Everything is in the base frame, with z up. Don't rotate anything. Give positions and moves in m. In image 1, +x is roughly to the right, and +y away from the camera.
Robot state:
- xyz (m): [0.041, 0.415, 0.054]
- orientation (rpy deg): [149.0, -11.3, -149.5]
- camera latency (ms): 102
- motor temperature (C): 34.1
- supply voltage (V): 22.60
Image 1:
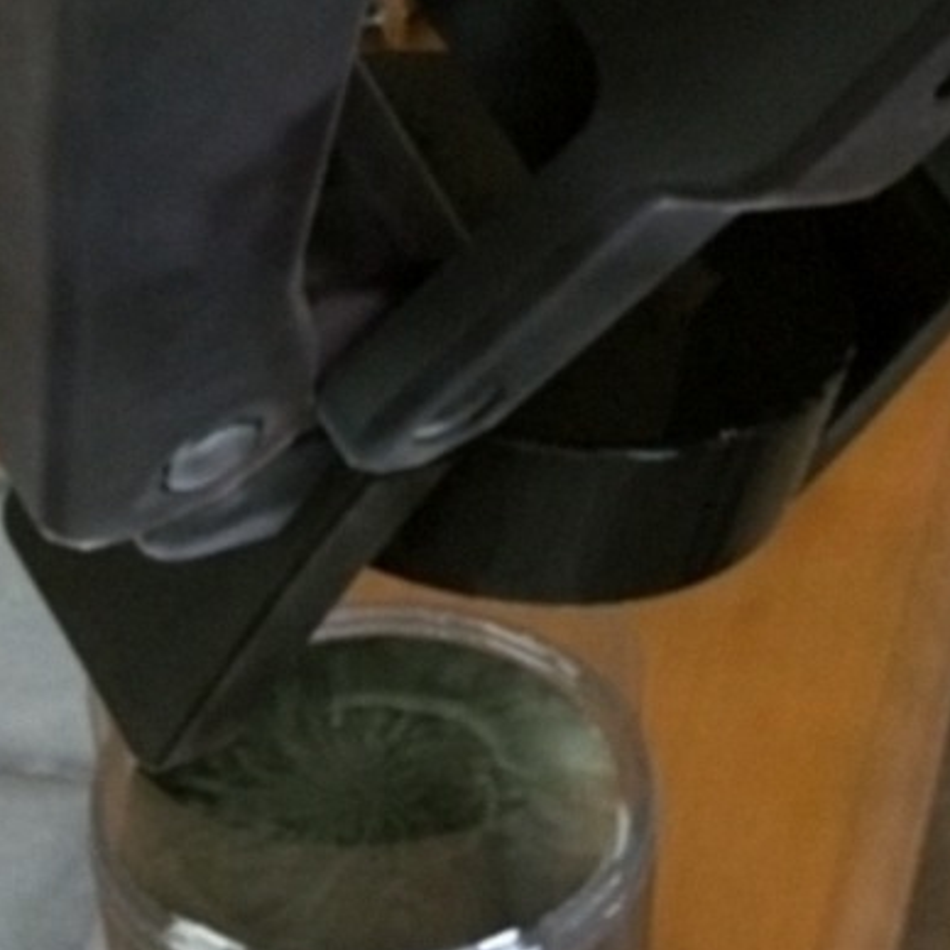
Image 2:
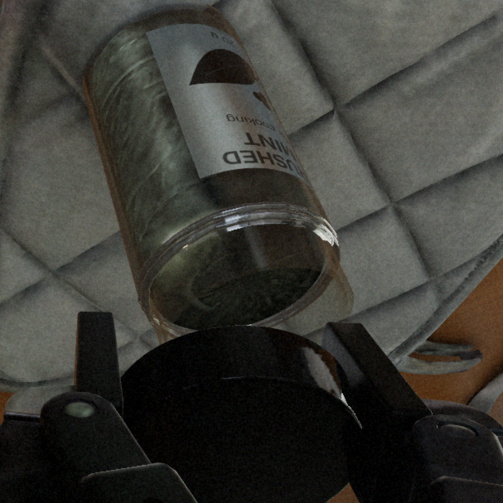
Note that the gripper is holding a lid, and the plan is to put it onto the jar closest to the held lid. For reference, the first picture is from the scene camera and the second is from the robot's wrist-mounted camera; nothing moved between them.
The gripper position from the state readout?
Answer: [0.041, 0.415, 0.054]
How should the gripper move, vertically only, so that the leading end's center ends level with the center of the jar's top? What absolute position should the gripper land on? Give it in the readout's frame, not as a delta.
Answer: [0.041, 0.415, 0.036]
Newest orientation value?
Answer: [149.0, -11.3, -149.5]
